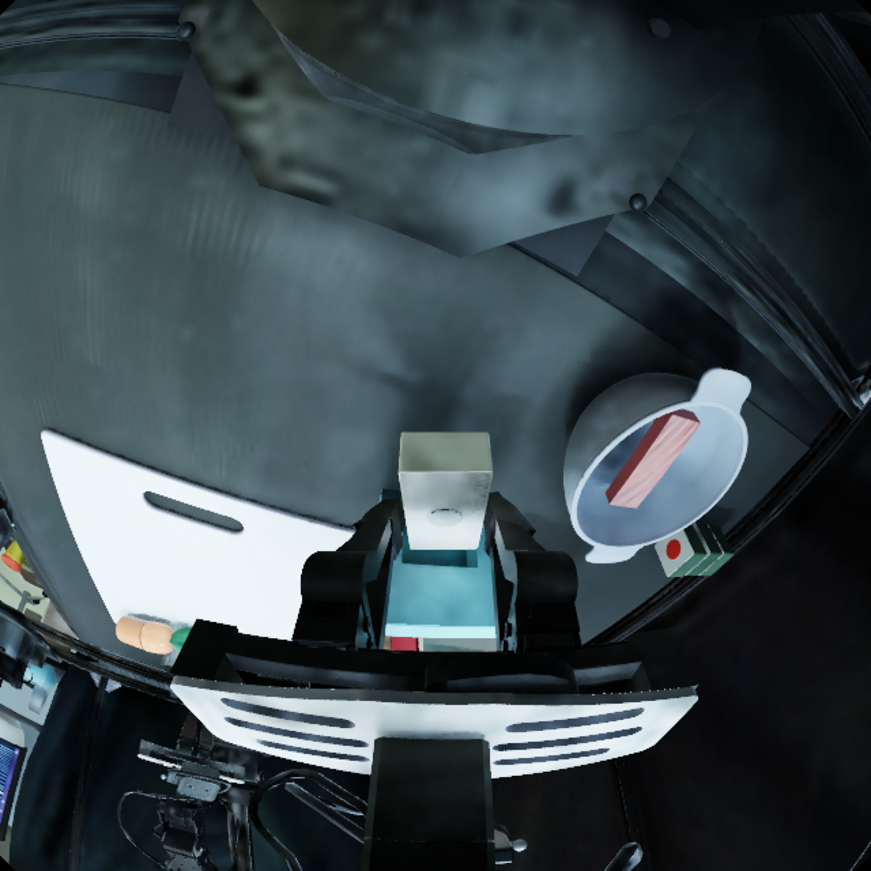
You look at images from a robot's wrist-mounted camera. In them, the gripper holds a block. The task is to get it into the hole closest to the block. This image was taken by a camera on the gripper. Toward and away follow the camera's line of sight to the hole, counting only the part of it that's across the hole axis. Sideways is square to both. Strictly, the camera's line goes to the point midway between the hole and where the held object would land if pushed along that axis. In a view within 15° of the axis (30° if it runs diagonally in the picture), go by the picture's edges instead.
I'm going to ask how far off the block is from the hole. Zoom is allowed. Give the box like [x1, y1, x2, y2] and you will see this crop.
[330, 380, 540, 590]
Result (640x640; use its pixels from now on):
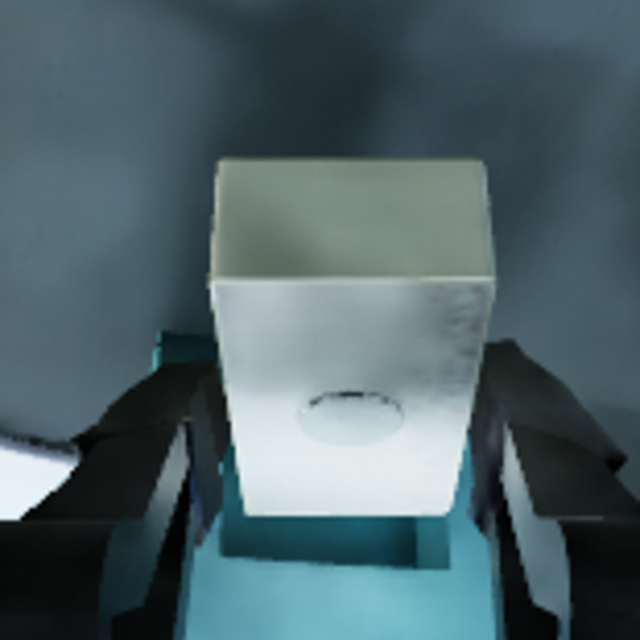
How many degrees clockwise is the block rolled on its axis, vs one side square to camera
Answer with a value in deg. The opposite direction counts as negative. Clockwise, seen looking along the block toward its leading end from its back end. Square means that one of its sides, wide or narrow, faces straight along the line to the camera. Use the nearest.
-2
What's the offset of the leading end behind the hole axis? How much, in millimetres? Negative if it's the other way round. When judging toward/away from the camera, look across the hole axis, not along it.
3
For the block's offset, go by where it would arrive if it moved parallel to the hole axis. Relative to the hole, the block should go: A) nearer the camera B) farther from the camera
A
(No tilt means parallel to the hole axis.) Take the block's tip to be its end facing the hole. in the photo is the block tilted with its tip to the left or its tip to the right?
right
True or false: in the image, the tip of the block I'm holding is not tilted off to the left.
True
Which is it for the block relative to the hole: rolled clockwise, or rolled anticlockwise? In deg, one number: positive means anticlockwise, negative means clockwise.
-1
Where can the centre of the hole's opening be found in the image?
[336, 496]
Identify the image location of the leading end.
[347, 463]
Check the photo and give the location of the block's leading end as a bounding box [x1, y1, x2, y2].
[245, 410, 449, 516]
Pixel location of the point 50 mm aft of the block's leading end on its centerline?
[352, 300]
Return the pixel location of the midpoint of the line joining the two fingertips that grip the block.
[347, 372]
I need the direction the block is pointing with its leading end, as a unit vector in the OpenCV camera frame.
[0.00, 0.65, 0.76]
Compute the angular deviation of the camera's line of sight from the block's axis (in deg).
27 degrees
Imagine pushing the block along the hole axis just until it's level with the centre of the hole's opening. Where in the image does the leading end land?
[338, 479]
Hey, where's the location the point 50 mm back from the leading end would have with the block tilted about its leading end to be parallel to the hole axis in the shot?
[425, 310]
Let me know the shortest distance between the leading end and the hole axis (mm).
3 mm
